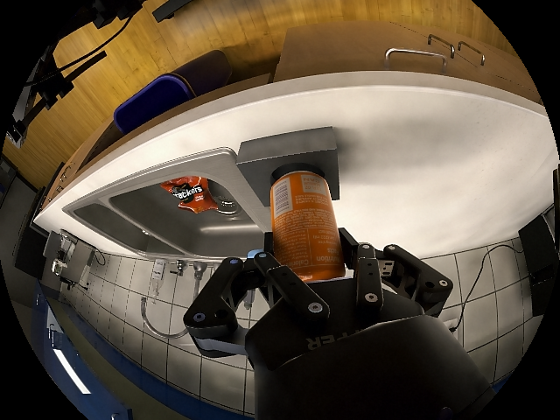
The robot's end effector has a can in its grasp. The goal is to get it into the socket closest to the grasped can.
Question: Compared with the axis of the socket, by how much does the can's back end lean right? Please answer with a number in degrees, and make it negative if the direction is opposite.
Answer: 7
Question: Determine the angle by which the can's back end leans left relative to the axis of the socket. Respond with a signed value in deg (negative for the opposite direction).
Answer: -7
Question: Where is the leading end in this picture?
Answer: [298, 186]
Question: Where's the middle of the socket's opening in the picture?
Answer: [298, 182]
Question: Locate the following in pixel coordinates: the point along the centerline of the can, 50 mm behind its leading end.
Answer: [304, 230]
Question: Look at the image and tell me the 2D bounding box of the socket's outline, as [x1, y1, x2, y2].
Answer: [269, 162, 326, 197]
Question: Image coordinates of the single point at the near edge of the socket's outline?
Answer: [298, 162]
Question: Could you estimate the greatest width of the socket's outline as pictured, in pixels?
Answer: 57 px
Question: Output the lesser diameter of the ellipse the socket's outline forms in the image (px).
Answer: 35 px
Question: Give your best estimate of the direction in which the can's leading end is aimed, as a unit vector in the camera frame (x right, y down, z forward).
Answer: [-0.06, -0.86, 0.51]
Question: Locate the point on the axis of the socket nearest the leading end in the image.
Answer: [298, 186]
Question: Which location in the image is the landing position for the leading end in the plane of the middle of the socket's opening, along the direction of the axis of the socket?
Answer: [298, 181]
